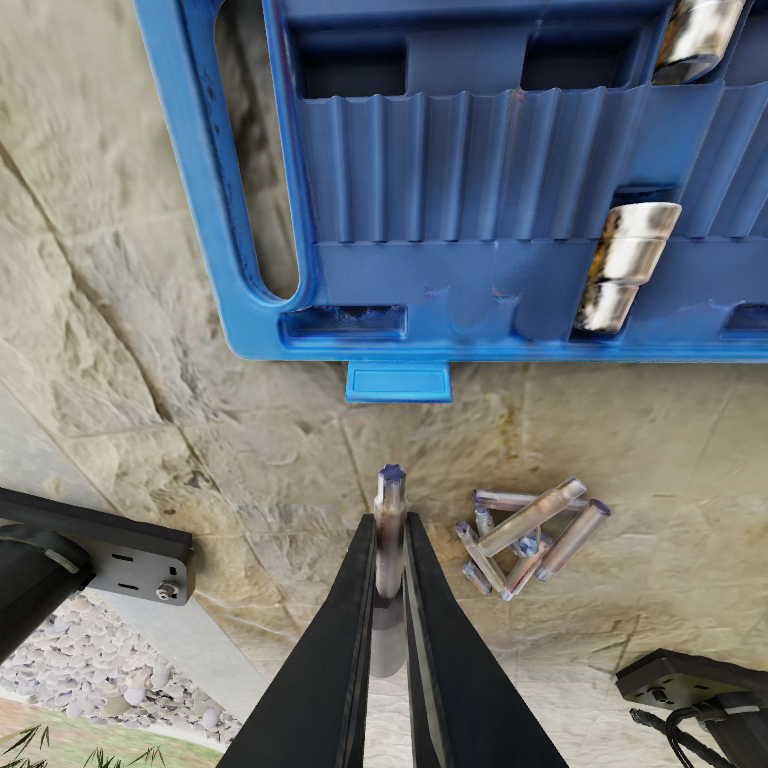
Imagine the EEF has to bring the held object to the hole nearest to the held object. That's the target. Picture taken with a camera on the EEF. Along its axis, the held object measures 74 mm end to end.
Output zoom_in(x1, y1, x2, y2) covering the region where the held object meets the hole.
zoom_in(330, 510, 460, 640)
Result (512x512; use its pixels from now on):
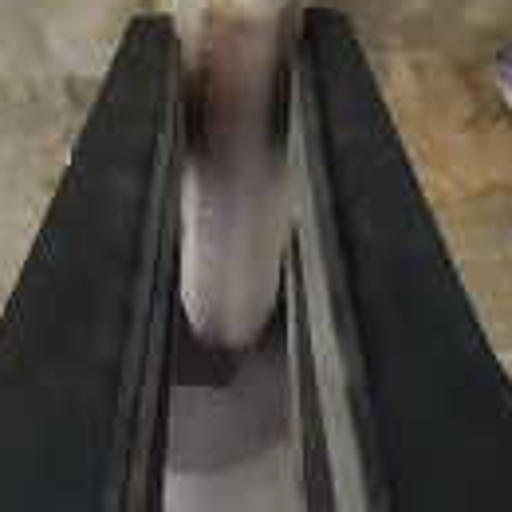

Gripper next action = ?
Swing the held object's rear end 6° away from the viewer, pivoting on its leading end. Shift the held object 3 mm to the left and 2 mm toward the viewer. Then slide it straight in.

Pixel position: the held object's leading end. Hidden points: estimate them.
x=227, y=298

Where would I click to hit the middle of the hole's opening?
x=201, y=319

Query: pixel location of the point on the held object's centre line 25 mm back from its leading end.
x=232, y=186

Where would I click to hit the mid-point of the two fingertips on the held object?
x=236, y=52

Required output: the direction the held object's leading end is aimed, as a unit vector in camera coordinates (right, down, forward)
[-0.01, 0.86, 0.51]

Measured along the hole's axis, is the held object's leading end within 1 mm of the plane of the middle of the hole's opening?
yes

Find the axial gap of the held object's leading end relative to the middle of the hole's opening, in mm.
1

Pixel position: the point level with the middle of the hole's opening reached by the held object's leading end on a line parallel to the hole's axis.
x=227, y=302
